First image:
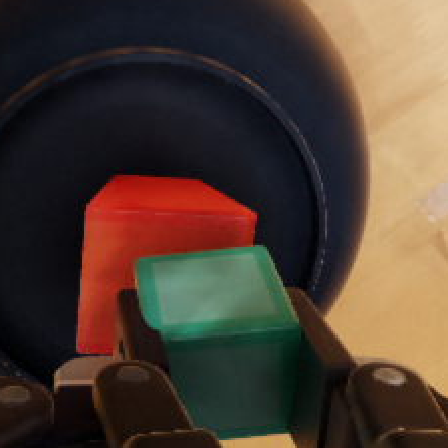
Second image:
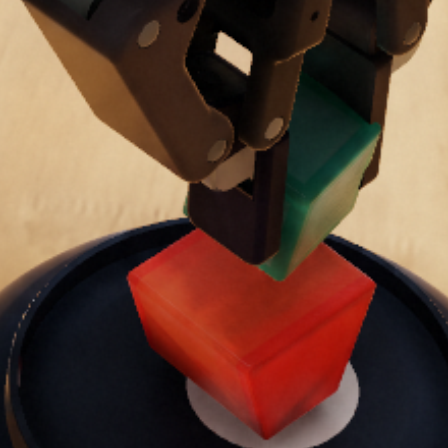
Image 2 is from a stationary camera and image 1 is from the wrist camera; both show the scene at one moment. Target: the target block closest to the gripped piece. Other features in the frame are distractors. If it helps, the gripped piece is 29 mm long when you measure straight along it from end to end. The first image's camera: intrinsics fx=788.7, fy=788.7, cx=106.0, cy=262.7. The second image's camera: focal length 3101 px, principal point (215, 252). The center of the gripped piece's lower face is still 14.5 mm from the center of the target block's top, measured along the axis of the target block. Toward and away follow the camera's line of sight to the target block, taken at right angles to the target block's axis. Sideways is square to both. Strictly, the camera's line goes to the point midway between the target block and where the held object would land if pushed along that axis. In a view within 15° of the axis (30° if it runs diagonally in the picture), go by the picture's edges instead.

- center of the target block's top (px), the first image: (165, 286)
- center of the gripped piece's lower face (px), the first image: (201, 302)
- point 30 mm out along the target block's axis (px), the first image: (186, 343)
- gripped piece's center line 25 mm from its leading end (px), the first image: (220, 375)
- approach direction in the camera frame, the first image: [-0.07, -0.36, 0.93]
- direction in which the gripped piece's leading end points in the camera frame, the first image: [-0.05, -0.52, 0.85]
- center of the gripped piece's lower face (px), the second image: (267, 211)
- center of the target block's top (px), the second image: (252, 276)
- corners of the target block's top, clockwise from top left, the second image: (125, 271), (255, 187), (379, 281), (249, 370)
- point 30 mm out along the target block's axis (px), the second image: (262, 178)
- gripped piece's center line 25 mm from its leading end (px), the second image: (290, 140)
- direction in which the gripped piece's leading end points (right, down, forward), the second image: [-0.18, 0.58, 0.79]
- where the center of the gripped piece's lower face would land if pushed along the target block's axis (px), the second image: (262, 258)
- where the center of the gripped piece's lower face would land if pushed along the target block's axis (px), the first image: (189, 277)
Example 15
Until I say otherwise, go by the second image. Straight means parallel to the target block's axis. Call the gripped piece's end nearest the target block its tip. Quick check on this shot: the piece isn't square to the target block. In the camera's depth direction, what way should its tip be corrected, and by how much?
Toward the camera, 7.1°
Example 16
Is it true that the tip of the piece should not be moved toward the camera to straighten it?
No
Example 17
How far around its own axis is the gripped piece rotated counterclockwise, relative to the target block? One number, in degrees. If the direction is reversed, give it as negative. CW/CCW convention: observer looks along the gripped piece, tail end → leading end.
10.1
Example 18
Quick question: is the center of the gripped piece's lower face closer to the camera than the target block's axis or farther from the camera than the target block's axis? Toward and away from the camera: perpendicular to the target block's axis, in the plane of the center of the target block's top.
farther
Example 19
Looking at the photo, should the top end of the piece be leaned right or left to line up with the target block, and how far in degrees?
Left, 7.2°
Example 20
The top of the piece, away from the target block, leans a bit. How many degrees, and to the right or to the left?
7.2° to the right
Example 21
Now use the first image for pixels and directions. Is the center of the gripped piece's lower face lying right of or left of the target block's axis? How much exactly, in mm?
right, 6.2 mm
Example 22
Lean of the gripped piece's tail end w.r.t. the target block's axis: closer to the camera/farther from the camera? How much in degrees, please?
farther, 8.8 deg
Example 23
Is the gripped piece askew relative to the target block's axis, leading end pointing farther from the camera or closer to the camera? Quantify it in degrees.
closer, 8.8 deg
